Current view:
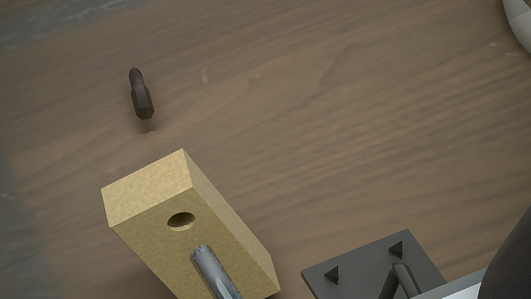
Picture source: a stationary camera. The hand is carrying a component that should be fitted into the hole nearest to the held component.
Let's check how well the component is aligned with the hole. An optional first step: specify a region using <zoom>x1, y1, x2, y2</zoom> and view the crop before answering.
<zoom>100, 149, 250, 299</zoom>
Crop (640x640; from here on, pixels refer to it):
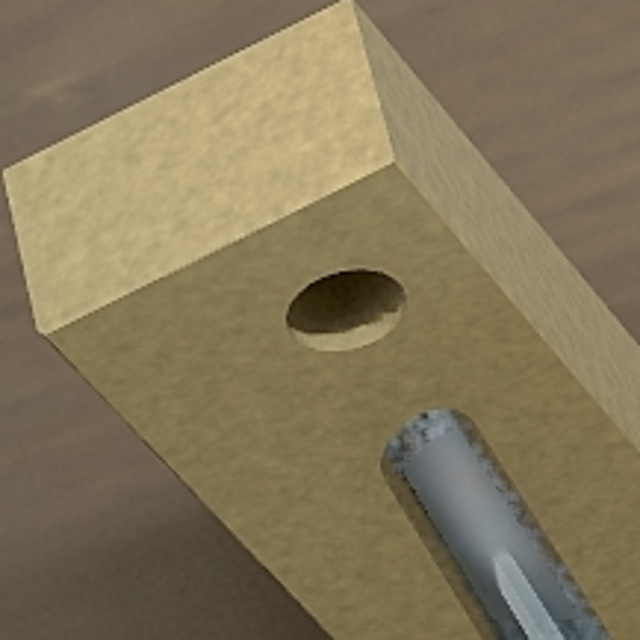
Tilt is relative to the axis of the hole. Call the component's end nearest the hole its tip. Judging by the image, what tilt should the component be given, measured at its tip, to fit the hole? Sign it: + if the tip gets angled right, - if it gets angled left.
12°
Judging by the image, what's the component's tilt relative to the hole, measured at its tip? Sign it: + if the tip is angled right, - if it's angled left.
-12°
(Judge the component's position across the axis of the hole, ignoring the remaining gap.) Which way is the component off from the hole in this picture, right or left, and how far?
Right, 3.5 mm
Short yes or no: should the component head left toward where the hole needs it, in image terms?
Yes
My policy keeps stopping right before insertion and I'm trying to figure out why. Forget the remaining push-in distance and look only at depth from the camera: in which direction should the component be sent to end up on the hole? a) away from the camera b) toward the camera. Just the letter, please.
a
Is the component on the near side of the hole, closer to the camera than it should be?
Yes
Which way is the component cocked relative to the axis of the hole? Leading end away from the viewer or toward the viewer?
Away
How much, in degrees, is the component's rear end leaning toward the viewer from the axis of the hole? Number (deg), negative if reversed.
8
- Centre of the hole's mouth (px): (346, 310)
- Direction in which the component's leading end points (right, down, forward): [-0.41, -0.56, 0.72]
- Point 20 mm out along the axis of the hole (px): (396, 502)
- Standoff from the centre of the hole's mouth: 17.2 mm
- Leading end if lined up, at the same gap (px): (389, 475)
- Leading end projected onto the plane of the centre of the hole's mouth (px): (385, 286)
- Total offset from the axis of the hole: 3.9 mm
